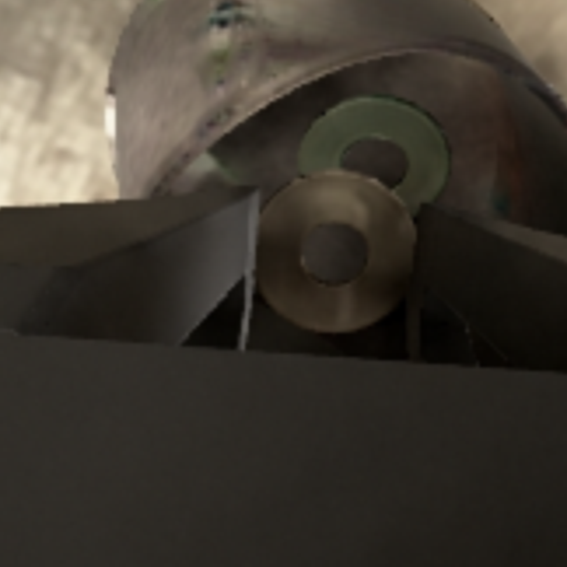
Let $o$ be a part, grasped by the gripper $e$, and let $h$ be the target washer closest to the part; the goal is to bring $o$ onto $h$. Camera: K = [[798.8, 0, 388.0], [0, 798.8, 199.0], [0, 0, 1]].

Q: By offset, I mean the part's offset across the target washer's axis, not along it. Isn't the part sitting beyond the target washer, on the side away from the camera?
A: No
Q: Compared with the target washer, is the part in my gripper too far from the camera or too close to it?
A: It's too close to the camera.
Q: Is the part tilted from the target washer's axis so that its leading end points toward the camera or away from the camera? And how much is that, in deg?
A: 20 degrees away
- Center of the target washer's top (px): (375,167)
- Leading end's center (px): (334,250)
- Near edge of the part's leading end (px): (328,169)
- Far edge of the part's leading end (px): (340,328)
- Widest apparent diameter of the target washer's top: 154 px
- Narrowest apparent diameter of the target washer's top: 131 px
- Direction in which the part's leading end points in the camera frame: [-0.08, -0.24, 0.97]
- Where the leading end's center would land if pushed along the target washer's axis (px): (333,155)
